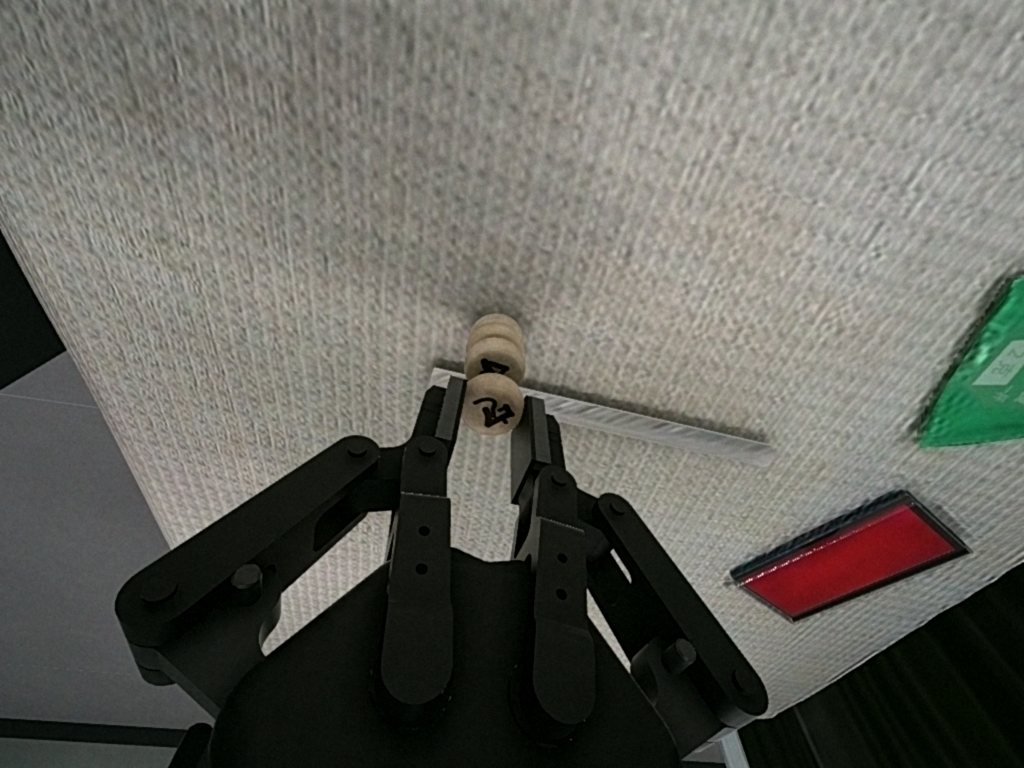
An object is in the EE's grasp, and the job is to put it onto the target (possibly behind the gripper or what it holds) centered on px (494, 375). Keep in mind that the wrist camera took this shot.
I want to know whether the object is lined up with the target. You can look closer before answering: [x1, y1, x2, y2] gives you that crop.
[410, 320, 540, 450]
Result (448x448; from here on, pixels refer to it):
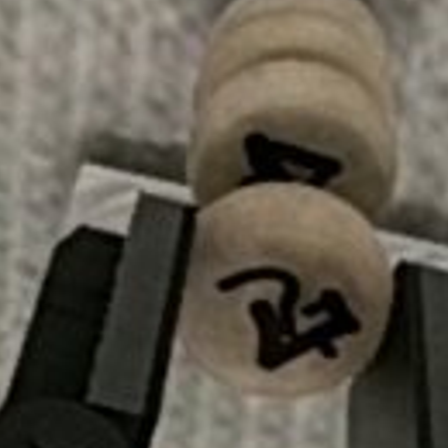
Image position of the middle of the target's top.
[290, 190]
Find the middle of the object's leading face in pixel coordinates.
[283, 262]
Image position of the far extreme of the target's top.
[284, 270]
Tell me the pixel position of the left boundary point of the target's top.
[189, 182]
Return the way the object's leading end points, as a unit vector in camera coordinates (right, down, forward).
[0.01, -0.57, 0.82]
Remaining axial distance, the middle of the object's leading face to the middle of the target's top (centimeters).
0.66 cm
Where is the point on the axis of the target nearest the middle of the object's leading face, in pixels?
[287, 223]
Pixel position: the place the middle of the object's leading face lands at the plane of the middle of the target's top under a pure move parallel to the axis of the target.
[286, 229]
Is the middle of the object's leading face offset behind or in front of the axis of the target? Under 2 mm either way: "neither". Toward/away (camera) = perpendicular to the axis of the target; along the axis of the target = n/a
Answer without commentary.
behind
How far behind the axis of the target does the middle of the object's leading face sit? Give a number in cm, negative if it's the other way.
+0.56
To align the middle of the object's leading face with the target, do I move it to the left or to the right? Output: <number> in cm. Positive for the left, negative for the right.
-0.01
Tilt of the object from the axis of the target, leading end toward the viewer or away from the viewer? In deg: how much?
1 degree away
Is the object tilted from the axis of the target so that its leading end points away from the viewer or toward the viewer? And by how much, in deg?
1 degree away
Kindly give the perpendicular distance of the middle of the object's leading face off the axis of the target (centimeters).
0.56
